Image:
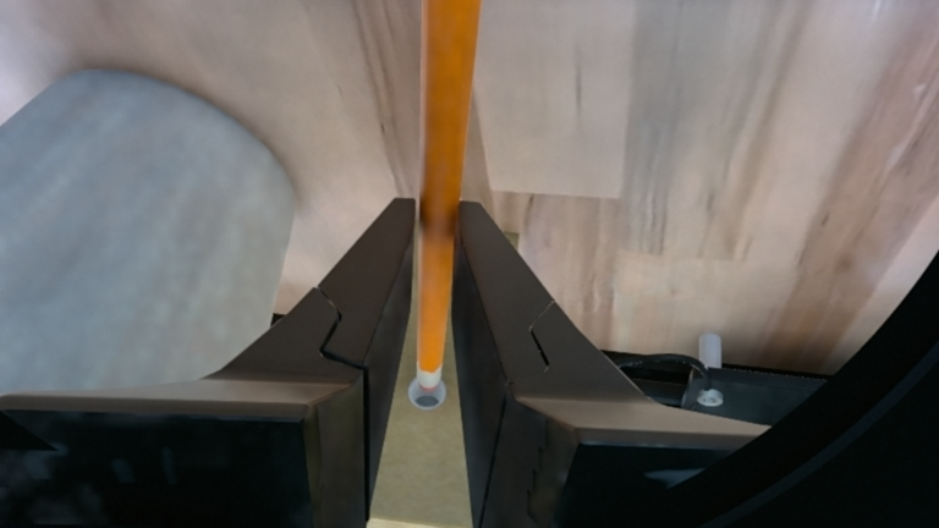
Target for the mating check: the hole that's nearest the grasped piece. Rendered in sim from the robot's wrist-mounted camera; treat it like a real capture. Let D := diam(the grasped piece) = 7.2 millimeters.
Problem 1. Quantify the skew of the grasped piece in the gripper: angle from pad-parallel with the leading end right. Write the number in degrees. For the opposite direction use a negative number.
2

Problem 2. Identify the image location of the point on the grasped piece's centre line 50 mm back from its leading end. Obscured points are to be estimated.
[432, 318]

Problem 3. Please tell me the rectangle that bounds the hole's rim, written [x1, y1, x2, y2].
[410, 375, 444, 407]

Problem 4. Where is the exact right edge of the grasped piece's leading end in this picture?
[438, 383]

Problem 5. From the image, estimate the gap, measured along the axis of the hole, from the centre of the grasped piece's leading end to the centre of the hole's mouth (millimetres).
2.8 mm

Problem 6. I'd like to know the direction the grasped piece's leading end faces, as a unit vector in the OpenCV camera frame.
[-0.07, 0.47, 0.88]

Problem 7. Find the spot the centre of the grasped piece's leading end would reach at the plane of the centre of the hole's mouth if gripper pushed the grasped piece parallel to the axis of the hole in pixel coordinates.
[428, 386]

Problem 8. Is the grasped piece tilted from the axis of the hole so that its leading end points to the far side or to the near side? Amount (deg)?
far side, 4°

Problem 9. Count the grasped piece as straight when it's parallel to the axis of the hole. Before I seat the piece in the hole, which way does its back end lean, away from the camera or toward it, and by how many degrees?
Toward the camera, by 4 degrees.

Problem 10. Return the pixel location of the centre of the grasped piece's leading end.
[428, 382]

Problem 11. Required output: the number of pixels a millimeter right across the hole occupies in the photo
3.2

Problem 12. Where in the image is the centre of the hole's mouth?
[427, 391]

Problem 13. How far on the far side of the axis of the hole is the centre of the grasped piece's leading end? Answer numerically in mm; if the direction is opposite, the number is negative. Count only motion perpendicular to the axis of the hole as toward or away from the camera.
1.7

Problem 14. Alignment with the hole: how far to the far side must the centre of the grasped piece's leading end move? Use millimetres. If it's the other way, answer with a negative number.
-1.7
